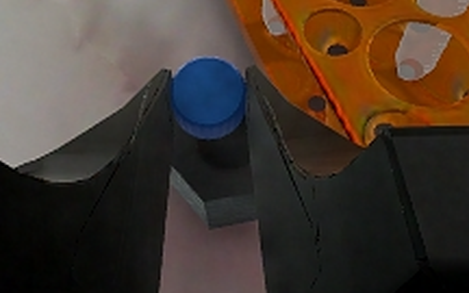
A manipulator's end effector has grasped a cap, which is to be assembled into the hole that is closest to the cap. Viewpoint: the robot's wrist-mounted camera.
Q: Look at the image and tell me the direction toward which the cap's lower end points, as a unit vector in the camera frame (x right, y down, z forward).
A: [0.01, 0.34, 0.94]
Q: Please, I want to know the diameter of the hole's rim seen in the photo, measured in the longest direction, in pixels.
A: 67
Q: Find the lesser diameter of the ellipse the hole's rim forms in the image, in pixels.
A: 61
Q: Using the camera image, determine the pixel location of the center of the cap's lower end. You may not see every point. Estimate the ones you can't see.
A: x=209, y=102
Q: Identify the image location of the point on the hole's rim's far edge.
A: x=224, y=108
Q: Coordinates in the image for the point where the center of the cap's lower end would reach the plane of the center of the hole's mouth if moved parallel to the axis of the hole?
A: x=214, y=139
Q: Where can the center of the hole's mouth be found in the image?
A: x=228, y=138
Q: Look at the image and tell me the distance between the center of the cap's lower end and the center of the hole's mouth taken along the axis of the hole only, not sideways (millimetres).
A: 25.2
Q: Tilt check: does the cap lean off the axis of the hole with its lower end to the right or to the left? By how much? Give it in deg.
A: 0.4° left
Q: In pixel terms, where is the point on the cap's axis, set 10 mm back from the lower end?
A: x=208, y=92
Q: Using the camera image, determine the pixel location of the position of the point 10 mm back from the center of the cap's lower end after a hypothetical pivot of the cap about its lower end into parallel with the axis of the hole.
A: x=207, y=85
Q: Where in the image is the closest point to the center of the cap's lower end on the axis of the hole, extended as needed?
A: x=225, y=101
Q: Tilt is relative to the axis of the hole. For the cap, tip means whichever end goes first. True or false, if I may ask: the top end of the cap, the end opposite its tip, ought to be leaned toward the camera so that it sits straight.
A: False
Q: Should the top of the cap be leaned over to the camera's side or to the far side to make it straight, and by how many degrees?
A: To the far side, 13.3 degrees.
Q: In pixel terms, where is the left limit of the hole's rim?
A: x=194, y=142
